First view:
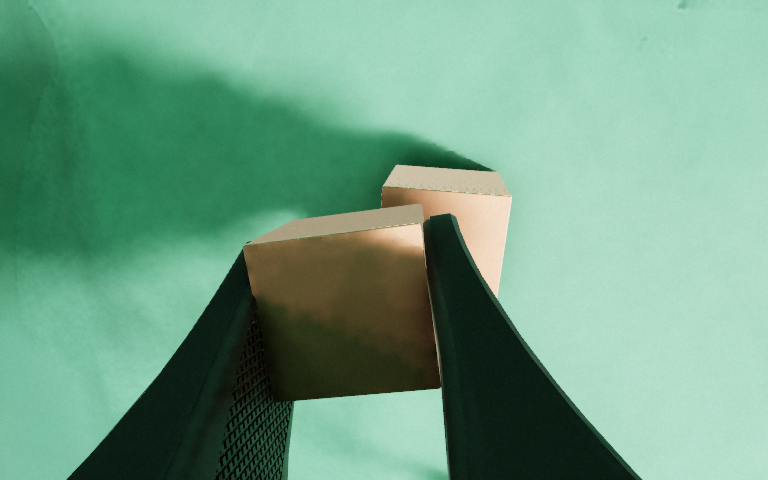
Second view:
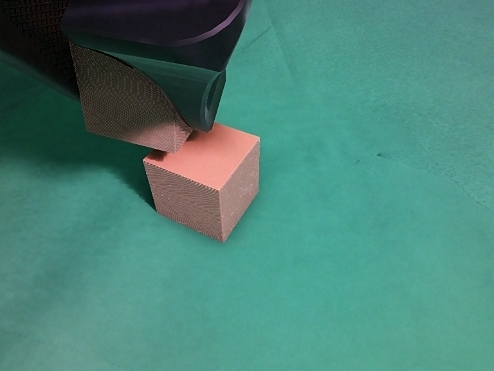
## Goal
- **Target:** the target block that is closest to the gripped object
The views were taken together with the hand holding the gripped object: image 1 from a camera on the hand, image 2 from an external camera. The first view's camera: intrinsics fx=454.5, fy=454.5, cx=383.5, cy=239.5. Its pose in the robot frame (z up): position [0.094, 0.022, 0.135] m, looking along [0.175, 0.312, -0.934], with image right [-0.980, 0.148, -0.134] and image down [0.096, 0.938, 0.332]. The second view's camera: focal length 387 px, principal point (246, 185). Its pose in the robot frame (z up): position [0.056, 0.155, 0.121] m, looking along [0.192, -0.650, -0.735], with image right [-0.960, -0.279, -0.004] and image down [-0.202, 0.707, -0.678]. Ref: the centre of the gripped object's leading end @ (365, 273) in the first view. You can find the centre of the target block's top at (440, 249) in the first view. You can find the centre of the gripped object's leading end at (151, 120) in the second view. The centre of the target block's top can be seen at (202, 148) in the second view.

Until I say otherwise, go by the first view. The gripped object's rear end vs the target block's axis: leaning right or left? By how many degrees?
0.6 degrees right
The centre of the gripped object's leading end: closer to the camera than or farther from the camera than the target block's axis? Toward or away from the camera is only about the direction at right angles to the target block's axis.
farther
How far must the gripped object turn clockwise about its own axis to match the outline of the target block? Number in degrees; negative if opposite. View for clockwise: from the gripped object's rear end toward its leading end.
11.9
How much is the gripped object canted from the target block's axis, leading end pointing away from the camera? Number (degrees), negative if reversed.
8.9
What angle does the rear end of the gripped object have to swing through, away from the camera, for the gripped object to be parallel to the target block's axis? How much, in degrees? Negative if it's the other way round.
8.9
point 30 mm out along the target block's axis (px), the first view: (437, 306)
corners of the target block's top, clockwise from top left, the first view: (381, 185), (513, 195), (496, 309), (375, 297)
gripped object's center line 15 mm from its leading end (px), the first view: (355, 292)
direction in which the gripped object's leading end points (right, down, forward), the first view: [0.09, -0.19, 0.98]
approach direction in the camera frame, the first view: [0.13, -0.33, 0.93]
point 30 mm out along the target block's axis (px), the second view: (194, 72)
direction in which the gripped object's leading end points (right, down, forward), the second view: [-0.10, 0.76, 0.65]
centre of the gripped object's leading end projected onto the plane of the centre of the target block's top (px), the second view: (156, 140)
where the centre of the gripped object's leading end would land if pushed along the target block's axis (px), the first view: (371, 259)
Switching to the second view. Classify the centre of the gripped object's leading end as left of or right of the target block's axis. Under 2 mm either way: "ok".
left
